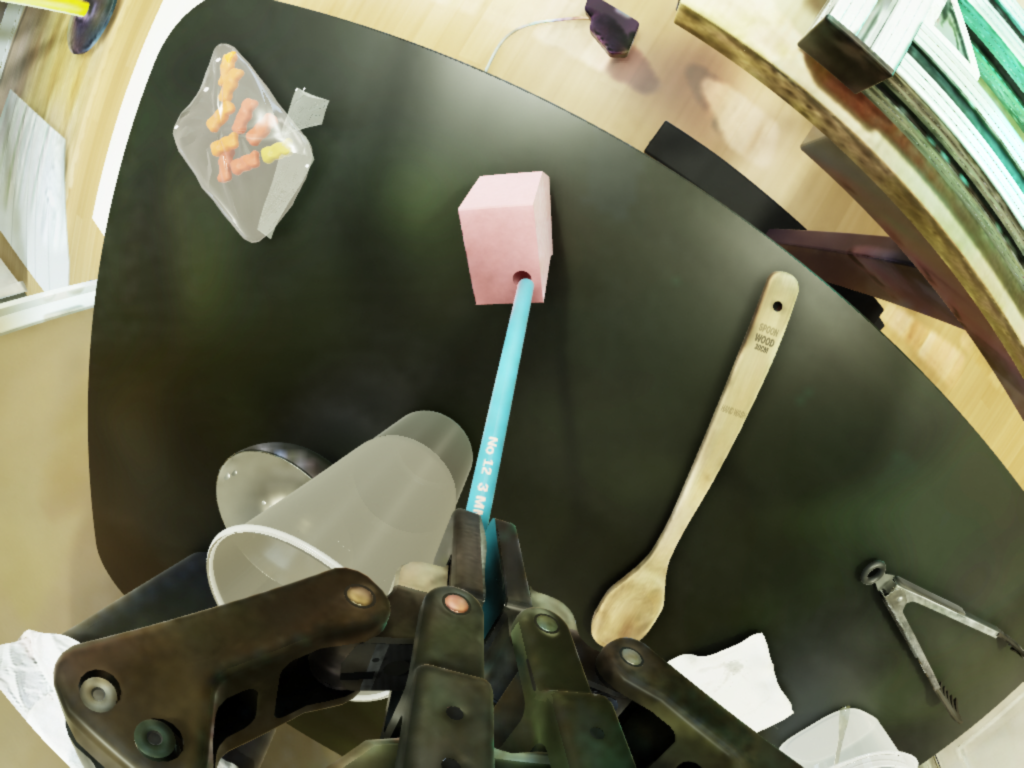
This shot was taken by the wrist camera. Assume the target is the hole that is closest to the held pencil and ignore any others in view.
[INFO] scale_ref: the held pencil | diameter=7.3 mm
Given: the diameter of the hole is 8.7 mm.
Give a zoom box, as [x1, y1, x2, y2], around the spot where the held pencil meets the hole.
[480, 240, 580, 340]
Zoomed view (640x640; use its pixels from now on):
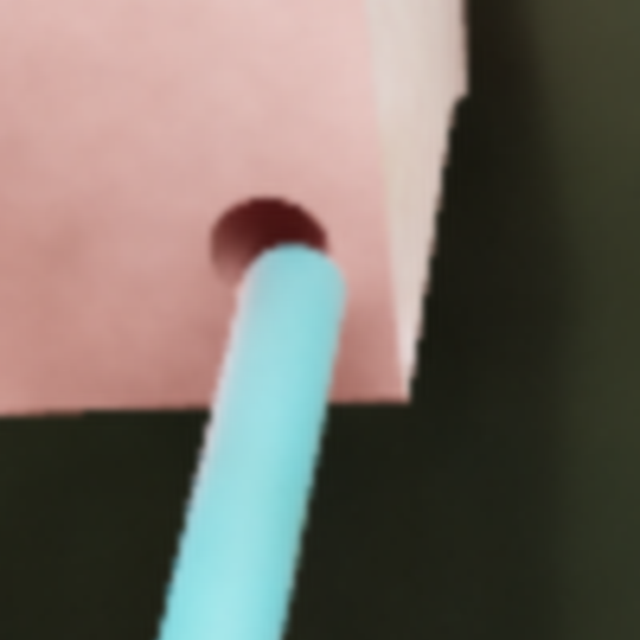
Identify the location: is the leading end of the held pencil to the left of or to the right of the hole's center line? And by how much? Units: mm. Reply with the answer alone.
2.4 mm right
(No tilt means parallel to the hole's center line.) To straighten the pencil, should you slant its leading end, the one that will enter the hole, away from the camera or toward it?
away
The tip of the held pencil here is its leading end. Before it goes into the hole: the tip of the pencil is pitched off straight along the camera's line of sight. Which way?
Toward the lens
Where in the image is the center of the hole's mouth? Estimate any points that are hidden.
(269, 250)
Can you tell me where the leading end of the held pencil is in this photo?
(297, 281)
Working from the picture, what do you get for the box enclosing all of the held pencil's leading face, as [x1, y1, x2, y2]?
[245, 238, 348, 322]
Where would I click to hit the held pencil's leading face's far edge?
(287, 321)
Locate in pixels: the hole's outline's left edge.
(210, 237)
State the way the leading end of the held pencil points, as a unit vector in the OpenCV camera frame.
[0.15, -0.73, 0.67]
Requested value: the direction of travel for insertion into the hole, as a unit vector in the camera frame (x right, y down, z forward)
[0.13, -0.65, 0.75]
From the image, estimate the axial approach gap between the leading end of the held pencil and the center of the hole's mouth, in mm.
4.3
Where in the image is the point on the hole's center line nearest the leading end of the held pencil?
(262, 279)
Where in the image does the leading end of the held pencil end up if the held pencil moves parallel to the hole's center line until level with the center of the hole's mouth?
(303, 251)
